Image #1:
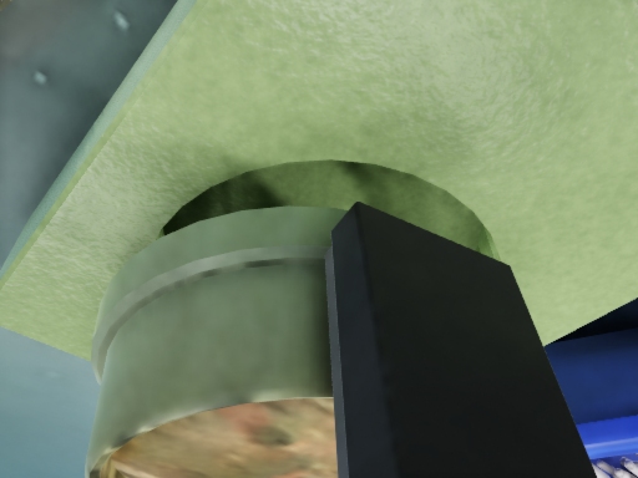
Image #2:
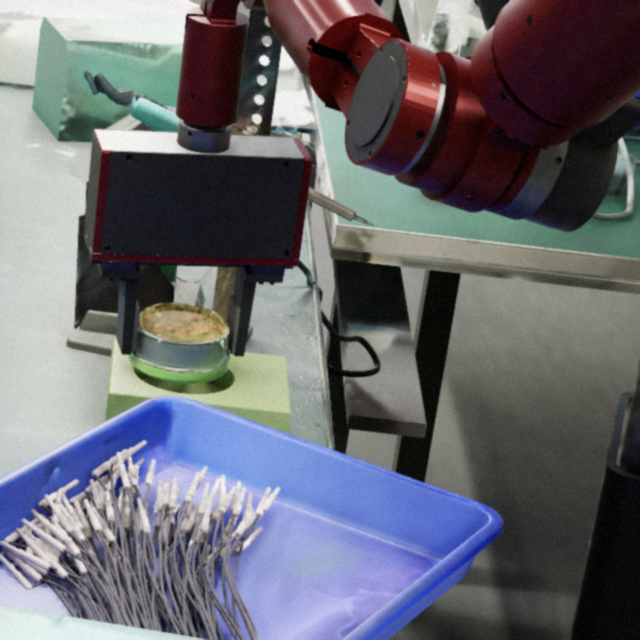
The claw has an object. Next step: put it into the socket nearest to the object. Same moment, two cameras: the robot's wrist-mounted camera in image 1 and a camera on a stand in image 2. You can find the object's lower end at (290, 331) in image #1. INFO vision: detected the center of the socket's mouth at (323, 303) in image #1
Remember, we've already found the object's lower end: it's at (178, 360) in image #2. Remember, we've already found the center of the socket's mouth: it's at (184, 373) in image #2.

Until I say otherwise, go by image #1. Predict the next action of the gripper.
Swing the object's back end 3.6° left and 3.6° towards the camera, pivoting on its leading end. Shift the object 6.9 mm right and 0.6 mm towards the camera. Then guide it straight in.
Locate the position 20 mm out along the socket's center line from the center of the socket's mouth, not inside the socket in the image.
(325, 385)
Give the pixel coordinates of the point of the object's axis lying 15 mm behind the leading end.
(293, 399)
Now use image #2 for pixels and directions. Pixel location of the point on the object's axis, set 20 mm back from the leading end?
(181, 336)
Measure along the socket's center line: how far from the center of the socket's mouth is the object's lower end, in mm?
7.2 mm
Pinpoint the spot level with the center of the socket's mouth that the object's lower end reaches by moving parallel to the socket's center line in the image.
(177, 369)
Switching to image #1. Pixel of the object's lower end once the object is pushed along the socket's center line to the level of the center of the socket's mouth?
(291, 304)
